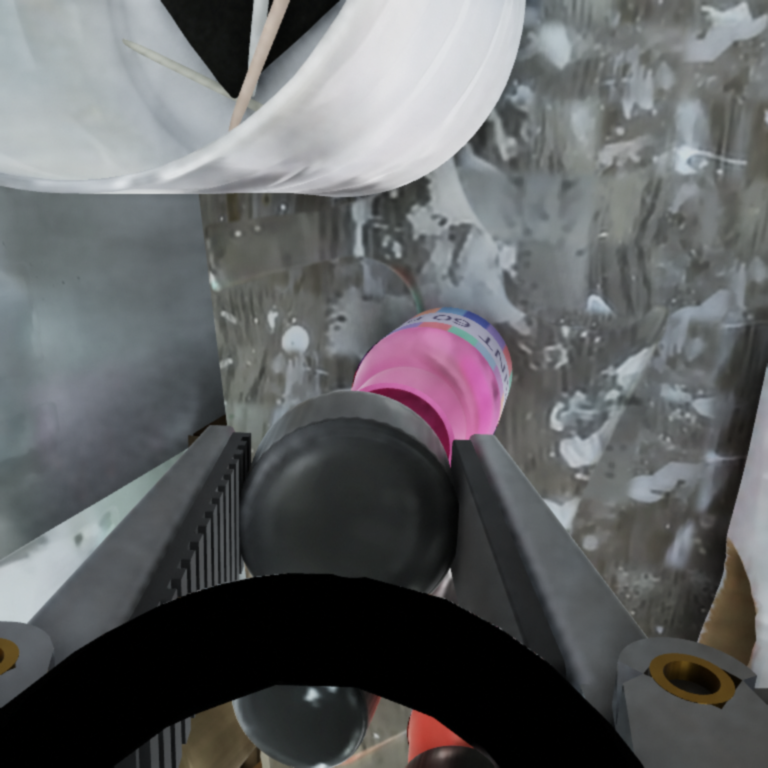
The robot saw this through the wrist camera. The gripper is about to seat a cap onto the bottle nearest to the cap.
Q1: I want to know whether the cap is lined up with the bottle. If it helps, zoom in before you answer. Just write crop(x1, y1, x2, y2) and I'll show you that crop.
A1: crop(160, 270, 520, 630)
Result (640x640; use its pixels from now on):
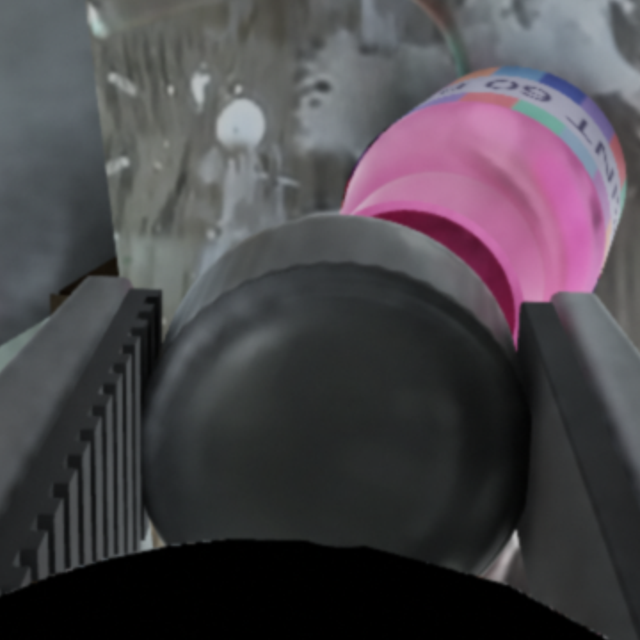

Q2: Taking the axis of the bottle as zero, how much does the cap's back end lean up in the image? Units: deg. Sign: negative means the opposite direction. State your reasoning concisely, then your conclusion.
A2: Leading end at (340, 386)
10 mm back along its center line: (337, 427)
If it were straight, that would be at (309, 425)
The difference has a component of 0.9 px down in the image
At about 10.14 px/mm, that's 0.9 / 10.14 = 0.1 mm
Its back end leans asin(0.1 / 10) = 1° that way, so its leading end points up in the image
=> -1

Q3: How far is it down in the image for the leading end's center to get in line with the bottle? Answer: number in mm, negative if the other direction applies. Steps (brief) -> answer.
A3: Leading end at (340, 386), bottle at (411, 311)
Gap along the axis ≈ 31.6 mm
Pushed straight on, it lands at (412, 293)
Its miss has a component of 17.9 px up in the image
Scale that way ≈ 7.82 px/mm
Offset = 17.9 / 7.82 = 2.3 mm
=> +2.3

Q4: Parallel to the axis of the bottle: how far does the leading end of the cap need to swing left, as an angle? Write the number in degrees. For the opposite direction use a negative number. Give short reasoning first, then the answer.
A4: Leading end at (340, 386)
10 mm back along its center line: (337, 427)
If it were straight, that would be at (309, 425)
The difference has a component of 26.9 px right
At about 10.46 px/mm, that's 26.9 / 10.46 = 2.6 mm
Its back end leans asin(2.6 / 10) = 15° that way, so its leading end points left
=> -15

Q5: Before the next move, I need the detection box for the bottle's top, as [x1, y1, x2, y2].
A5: [301, 198, 526, 420]

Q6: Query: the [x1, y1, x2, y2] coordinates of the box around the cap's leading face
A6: [161, 214, 518, 548]

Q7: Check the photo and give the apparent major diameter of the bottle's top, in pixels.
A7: 231 px

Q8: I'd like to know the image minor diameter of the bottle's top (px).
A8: 211 px

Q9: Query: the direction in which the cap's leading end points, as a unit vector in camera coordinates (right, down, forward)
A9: [-0.02, -0.24, 0.97]

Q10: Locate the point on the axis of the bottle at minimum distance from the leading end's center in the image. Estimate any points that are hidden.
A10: (338, 408)
